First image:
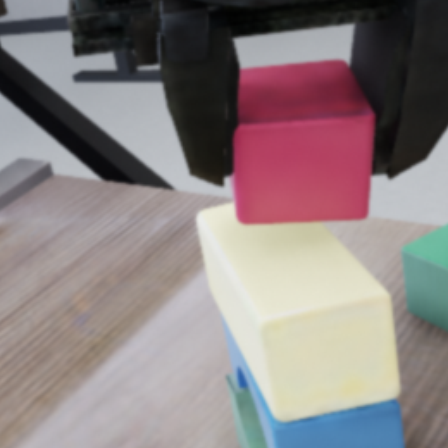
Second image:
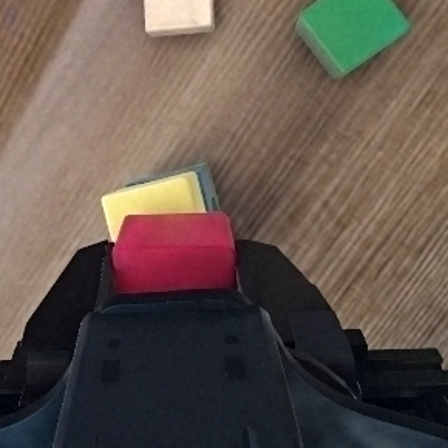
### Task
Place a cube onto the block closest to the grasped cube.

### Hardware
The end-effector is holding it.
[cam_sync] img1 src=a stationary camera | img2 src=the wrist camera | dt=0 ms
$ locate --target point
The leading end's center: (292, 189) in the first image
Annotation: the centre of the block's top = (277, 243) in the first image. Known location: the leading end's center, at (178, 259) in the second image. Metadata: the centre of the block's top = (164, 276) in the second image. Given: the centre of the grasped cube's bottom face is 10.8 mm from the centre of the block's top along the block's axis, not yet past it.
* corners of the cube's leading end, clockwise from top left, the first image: (226, 162), (343, 154), (369, 222), (235, 228)
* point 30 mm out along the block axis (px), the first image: (260, 137)
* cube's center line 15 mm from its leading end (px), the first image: (293, 140)
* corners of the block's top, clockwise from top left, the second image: (100, 196), (184, 175), (232, 359), (145, 373)
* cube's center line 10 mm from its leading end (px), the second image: (178, 273)
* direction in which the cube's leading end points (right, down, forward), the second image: [0.15, -0.24, 0.96]
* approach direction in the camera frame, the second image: [0.27, -0.06, 0.96]
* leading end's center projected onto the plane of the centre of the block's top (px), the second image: (182, 252)
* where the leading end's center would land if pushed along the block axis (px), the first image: (297, 226)
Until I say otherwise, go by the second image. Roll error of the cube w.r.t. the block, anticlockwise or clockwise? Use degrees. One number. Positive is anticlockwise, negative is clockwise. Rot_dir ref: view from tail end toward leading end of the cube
-12
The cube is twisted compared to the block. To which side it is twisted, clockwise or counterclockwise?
Clockwise
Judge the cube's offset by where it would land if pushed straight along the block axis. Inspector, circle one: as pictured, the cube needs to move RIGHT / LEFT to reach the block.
Left
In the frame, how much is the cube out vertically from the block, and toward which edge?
8.2 mm, toward the top edge
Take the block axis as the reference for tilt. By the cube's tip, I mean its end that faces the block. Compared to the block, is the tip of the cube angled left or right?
Left.
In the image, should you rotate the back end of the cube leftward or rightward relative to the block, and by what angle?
Leftward, 7°
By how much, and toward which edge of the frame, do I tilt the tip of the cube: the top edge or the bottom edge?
10° toward the bottom edge
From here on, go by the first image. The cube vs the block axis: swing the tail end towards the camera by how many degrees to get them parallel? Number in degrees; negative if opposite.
-10
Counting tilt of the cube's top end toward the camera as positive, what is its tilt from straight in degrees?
10°
